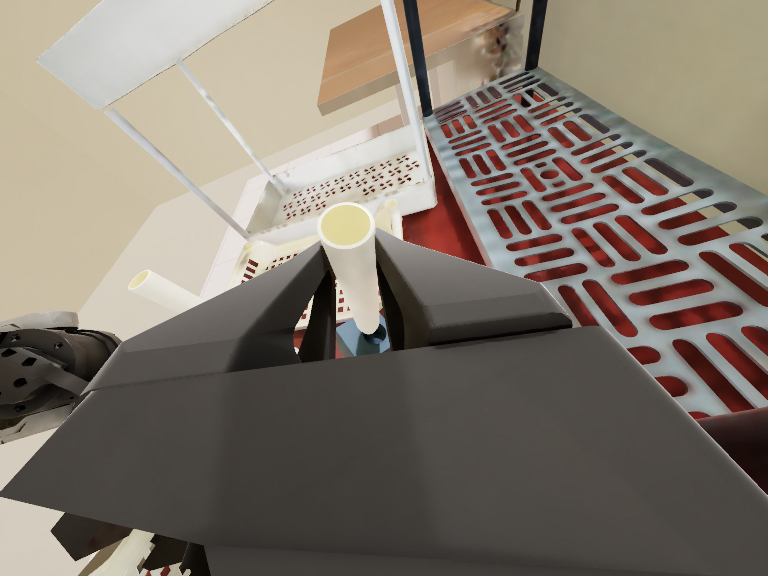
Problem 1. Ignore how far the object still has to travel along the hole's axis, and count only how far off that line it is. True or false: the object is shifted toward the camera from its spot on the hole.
False
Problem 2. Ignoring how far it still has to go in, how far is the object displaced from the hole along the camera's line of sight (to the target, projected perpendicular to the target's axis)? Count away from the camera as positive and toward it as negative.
+4.3 mm
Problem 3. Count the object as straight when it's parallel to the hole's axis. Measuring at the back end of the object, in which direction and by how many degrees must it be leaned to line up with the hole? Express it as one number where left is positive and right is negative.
-3.6°
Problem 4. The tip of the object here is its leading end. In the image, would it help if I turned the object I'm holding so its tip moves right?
No
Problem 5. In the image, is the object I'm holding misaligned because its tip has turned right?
Yes
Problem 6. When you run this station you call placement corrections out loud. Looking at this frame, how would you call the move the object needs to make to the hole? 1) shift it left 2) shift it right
2
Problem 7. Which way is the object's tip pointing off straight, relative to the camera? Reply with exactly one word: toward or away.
away
